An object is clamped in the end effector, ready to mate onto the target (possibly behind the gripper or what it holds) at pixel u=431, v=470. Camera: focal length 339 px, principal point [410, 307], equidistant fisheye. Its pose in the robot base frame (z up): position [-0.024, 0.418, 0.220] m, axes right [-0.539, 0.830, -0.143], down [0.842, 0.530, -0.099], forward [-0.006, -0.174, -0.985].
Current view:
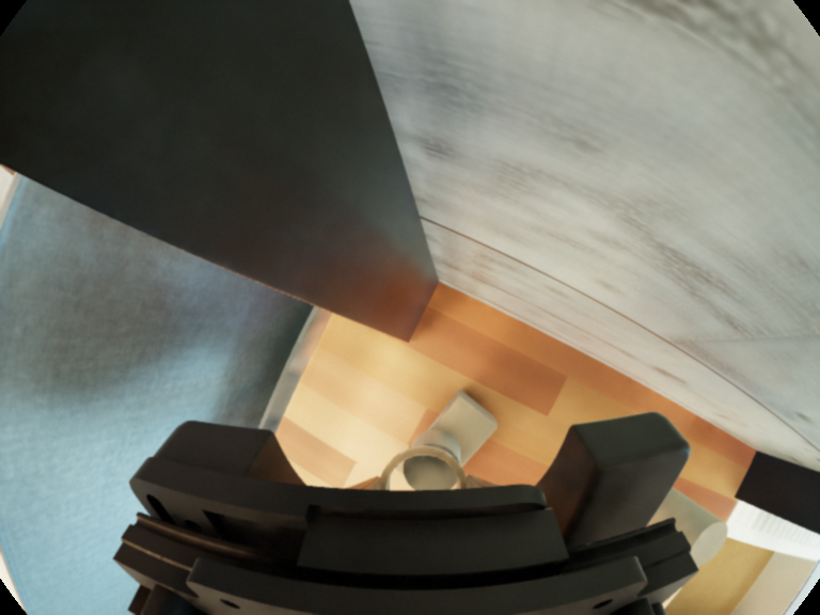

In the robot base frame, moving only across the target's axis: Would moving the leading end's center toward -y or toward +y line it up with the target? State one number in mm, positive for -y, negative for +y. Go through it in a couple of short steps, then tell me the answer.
Move to the right ≈ 2.1 mm, along [-0.36, 0.93, 0.00]
Move further from the camera ≈ -6.5 mm, along [0.93, 0.36, 0.00]
y: 2.1 × 0.93 + -6.5 × 0.36 = -0.4 mm
Final answer: +0.4

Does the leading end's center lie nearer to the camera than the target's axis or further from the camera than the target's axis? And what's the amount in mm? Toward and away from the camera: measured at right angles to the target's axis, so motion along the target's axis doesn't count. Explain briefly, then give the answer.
Leading end at [423, 484], target at [431, 470]
Gap along the axis ≈ 5.4 mm
Pushed straight on, it lands at [424, 480]
Its miss has a component of 11.5 px further from the camera
Scale that way ≈ 1.77 px/mm
Offset = 11.5 / 1.77 = 6.5 mm
Final answer: 6.5 mm further

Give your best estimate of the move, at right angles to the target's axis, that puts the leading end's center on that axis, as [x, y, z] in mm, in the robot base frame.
[-6.8, -0.3, 0.0]

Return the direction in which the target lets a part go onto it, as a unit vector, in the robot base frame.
[0.00, 0.00, -1.00]

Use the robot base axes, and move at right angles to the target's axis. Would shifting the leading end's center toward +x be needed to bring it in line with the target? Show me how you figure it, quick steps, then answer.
Move to the right ≈ 2.1 mm, along [-0.36, 0.93, 0.00]
Move further from the camera ≈ -6.5 mm, along [0.93, 0.36, 0.00]
x: 2.1 × -0.36 + -6.5 × 0.93 = -6.8 mm
Final answer: No

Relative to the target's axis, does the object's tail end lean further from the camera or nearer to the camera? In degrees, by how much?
15° nearer

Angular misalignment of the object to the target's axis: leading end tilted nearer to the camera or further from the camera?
Further

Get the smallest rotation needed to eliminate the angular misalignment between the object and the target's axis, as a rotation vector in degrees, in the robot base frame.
[-3, 15, 0]

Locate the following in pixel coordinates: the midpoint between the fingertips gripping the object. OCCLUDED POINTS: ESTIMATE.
[421, 483]
